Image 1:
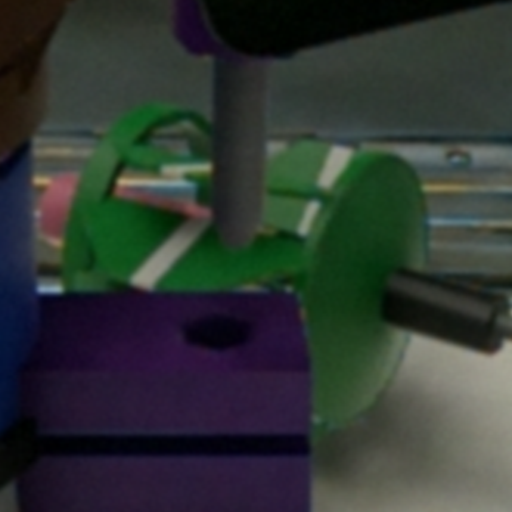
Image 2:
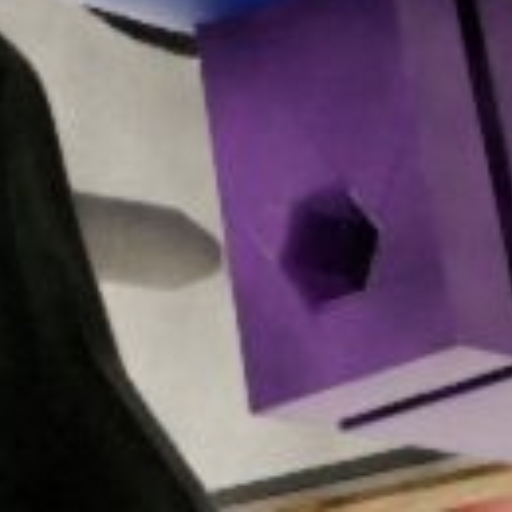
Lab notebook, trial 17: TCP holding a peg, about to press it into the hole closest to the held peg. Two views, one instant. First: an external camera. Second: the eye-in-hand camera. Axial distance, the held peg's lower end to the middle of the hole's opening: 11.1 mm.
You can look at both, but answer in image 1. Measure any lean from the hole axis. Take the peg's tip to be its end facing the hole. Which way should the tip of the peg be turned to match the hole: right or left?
Right
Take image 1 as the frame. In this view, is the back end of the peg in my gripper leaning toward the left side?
No
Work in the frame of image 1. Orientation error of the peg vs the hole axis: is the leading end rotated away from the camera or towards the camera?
away
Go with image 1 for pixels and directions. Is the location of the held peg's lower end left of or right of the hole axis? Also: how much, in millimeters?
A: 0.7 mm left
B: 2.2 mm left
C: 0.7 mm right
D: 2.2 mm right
D
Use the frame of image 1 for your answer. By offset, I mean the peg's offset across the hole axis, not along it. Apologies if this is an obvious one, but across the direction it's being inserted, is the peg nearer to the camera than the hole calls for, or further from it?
nearer
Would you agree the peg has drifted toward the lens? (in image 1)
Yes
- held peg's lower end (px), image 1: (236, 243)
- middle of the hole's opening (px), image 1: (216, 329)
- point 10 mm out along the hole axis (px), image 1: (215, 246)
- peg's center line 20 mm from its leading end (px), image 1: (241, 74)
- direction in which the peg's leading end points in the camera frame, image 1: [0.00, 0.95, 0.31]
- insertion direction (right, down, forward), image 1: [0.02, 0.97, 0.26]
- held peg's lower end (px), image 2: (209, 257)
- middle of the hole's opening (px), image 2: (327, 246)
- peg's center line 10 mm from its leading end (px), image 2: (101, 239)
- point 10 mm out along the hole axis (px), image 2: (232, 223)
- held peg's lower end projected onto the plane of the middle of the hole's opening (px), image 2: (315, 281)
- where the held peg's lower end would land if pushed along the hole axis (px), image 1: (236, 335)
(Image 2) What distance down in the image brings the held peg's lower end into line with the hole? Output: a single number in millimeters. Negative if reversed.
-2.7
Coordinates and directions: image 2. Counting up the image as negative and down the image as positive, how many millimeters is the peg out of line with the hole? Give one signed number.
+2.7 mm
